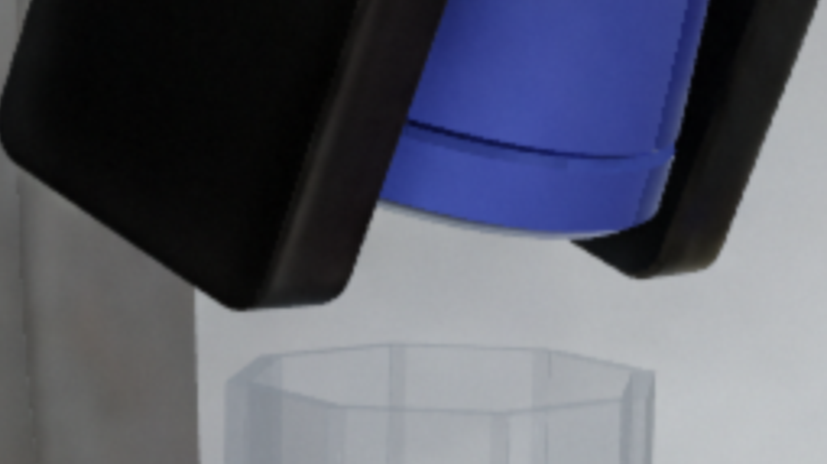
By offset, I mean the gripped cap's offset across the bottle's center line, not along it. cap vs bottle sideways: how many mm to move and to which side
3 mm, right
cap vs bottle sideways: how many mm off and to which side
3 mm, left
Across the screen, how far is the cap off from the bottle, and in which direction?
3 mm to the left
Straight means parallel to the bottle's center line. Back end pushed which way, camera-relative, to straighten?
Away from the camera.
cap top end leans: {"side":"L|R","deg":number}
{"side":"R","deg":15}
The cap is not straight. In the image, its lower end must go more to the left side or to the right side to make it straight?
right
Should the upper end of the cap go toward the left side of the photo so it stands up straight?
Yes
